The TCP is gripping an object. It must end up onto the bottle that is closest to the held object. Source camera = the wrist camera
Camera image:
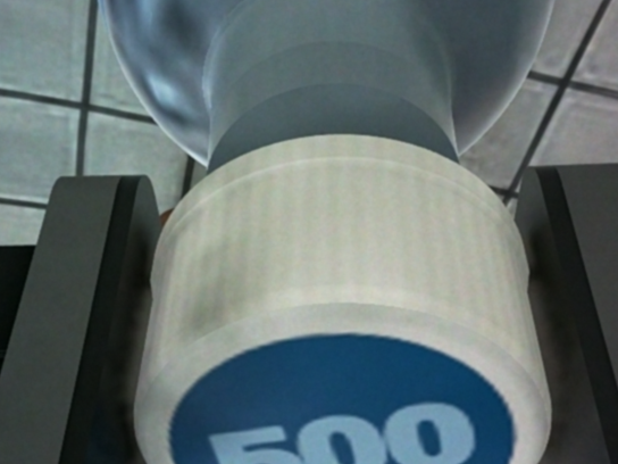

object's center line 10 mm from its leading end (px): (339, 375)
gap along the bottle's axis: 14.8 mm
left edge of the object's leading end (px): (156, 290)
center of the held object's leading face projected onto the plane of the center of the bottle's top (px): (334, 179)
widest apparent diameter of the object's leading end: 371 px
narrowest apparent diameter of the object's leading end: 267 px
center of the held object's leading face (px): (338, 285)
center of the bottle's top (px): (332, 195)
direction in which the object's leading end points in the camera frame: [0.02, -0.71, 0.71]
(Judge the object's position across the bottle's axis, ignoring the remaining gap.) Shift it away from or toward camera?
Away
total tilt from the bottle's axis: 1°
